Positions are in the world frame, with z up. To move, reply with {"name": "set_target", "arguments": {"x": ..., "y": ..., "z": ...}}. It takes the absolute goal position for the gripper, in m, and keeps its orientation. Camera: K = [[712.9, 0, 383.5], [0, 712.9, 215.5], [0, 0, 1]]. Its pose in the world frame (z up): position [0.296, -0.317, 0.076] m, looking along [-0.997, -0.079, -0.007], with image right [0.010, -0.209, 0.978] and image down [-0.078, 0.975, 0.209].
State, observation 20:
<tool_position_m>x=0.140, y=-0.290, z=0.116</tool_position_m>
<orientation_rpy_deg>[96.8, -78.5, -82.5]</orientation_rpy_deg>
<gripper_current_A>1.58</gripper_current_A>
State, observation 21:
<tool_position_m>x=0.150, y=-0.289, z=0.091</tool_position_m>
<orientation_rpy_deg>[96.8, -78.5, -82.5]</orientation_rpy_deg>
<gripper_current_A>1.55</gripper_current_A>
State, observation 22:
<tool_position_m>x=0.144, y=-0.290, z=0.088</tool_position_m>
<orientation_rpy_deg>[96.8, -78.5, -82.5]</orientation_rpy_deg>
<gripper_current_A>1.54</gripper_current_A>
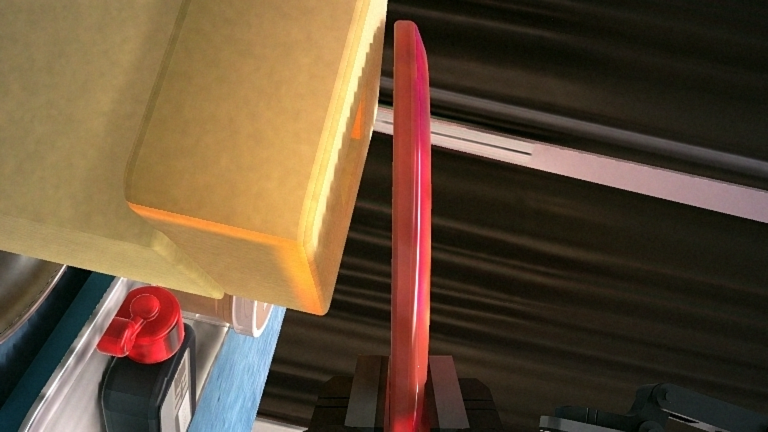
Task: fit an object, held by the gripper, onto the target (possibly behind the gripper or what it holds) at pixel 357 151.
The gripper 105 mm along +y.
{"name": "set_target", "arguments": {"x": 0.144, "y": -0.185, "z": 0.088}}
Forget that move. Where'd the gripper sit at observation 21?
x=0.150, y=-0.289, z=0.091
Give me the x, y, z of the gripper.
x=0.144, y=-0.290, z=0.088
